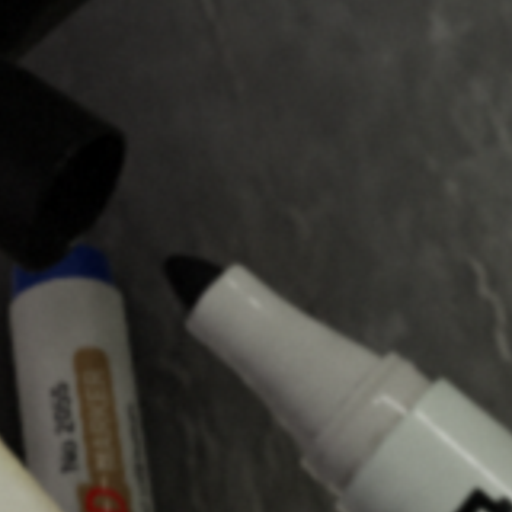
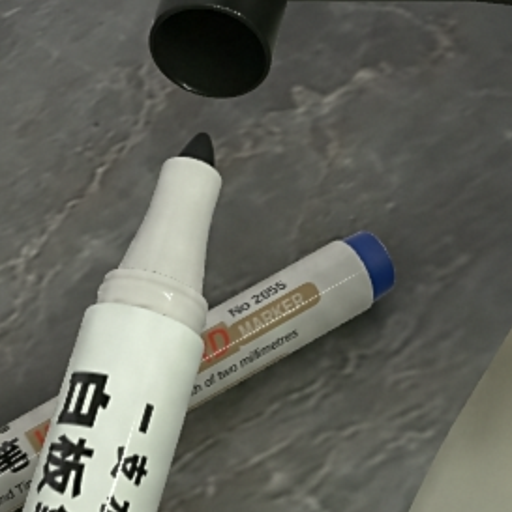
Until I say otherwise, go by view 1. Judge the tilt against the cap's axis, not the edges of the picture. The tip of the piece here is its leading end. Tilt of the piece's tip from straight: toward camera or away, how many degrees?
Toward, 7°
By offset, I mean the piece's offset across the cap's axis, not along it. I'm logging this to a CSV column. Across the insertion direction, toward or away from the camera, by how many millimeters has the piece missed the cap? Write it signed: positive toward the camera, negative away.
-3
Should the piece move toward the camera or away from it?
toward
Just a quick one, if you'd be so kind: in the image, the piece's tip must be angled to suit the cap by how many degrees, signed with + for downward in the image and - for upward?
+6°
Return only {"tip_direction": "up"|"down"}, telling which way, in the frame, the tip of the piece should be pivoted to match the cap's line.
{"tip_direction": "down"}
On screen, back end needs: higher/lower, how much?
Higher, 6°
